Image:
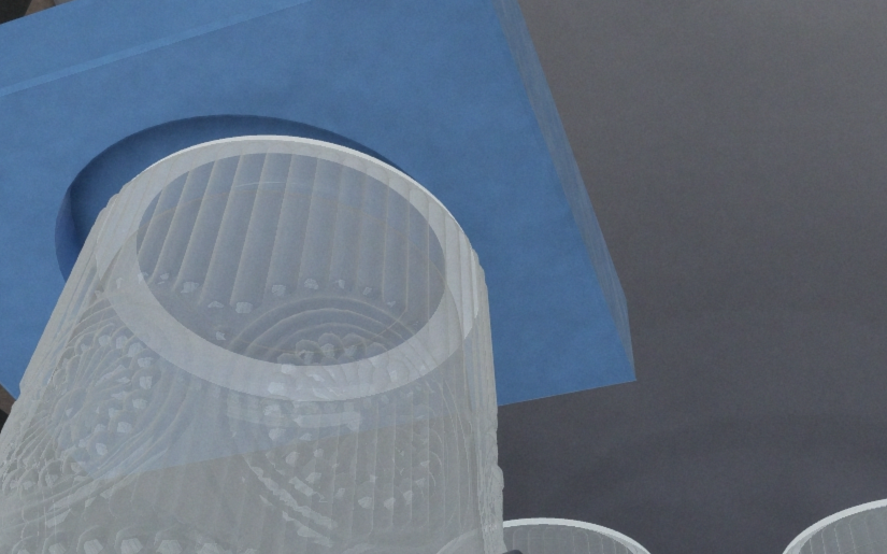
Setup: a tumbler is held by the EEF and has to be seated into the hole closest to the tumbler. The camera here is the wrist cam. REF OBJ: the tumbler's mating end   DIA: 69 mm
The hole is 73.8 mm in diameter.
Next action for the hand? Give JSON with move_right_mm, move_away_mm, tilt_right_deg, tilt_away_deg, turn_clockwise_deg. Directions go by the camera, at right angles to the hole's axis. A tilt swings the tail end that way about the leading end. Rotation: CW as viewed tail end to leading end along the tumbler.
{"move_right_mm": -5.3, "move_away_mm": 7.2, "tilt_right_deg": 1, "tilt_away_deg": -1, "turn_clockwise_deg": 0}
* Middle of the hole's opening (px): [260, 273]
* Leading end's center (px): [291, 269]
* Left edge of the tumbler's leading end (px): [108, 236]
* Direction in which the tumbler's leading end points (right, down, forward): [0.07, -0.70, 0.71]
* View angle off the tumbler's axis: 48 deg
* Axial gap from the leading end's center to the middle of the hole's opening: 4.1 mm
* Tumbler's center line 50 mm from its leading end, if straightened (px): [250, 523]
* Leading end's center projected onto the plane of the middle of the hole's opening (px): [294, 251]
